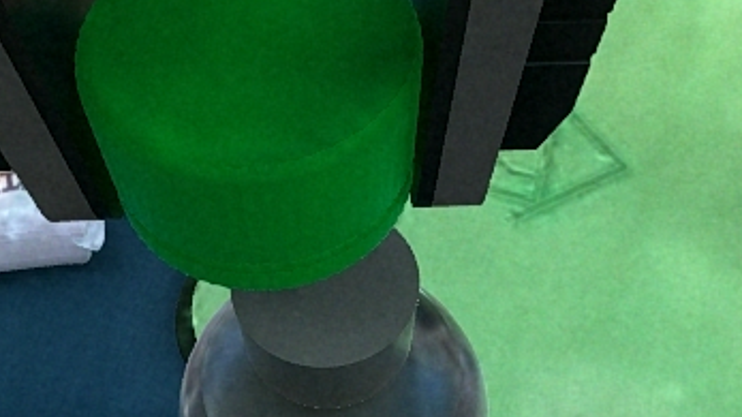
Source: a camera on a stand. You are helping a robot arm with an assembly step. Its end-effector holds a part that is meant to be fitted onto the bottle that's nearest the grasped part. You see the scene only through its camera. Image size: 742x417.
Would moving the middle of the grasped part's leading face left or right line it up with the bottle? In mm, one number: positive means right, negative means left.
5.3

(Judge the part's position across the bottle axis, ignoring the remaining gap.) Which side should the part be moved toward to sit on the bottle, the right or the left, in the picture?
right
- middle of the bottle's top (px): (324, 280)
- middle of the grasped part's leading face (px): (266, 169)
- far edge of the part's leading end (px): (257, 63)
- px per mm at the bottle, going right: 7.4
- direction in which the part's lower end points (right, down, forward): [0.03, 0.43, 0.90]
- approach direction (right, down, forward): [0.03, 0.41, 0.91]
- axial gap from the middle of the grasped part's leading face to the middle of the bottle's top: 23.5 mm
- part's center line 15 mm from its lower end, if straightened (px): (248, 56)
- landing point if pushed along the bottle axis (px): (285, 282)
